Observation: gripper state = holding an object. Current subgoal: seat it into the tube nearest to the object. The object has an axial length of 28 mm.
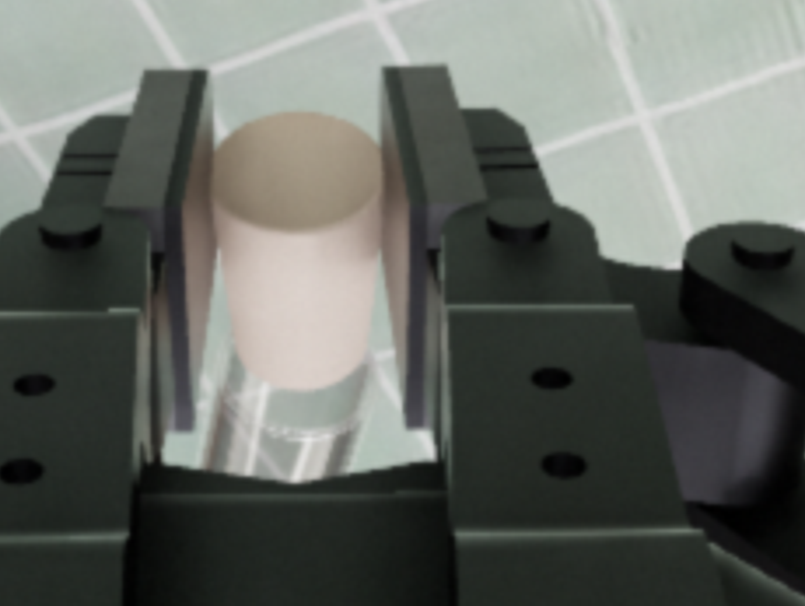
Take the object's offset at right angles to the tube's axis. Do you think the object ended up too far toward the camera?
No

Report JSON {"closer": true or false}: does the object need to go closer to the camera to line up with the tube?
{"closer": true}

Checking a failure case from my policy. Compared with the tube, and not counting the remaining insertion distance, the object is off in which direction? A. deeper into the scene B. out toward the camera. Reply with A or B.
A

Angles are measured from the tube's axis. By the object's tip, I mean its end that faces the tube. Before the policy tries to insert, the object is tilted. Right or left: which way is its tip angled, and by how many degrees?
Right, 10 degrees
